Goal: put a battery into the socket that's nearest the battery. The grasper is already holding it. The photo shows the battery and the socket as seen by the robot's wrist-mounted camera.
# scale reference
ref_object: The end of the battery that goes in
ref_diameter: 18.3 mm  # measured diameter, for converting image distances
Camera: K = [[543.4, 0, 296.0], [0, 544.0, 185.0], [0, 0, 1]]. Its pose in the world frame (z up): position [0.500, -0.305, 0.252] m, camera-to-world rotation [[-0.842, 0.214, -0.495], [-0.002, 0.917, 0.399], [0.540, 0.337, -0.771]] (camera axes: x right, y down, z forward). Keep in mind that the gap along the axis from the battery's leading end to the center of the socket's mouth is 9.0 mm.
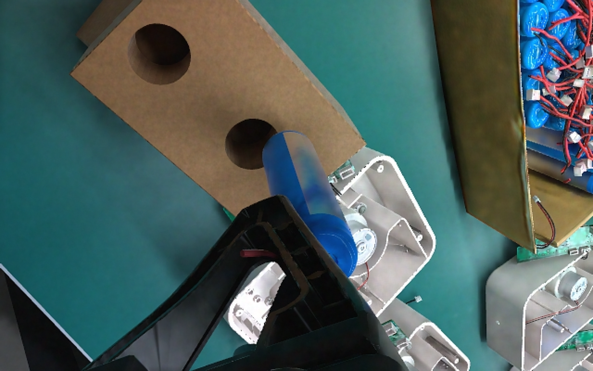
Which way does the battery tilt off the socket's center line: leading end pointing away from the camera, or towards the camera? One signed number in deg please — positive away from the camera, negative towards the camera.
0.5
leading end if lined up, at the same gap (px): (254, 155)
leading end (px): (287, 153)
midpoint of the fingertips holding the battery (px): (290, 237)
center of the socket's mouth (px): (252, 144)

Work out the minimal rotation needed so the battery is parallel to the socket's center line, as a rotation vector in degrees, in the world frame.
[0, 0, 0]
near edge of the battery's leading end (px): (281, 130)

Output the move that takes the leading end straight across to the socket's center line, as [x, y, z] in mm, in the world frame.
[10.6, -0.1, -4.7]

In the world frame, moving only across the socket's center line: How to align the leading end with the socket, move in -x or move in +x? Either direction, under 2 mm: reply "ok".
+x
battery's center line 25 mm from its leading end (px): (298, 186)
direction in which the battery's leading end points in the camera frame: [-0.15, -0.46, 0.88]
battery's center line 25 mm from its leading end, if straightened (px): (299, 187)

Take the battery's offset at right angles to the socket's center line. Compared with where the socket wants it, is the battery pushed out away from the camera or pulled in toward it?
Pushed out

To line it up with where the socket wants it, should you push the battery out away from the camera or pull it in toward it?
Pull in
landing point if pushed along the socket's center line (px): (284, 143)
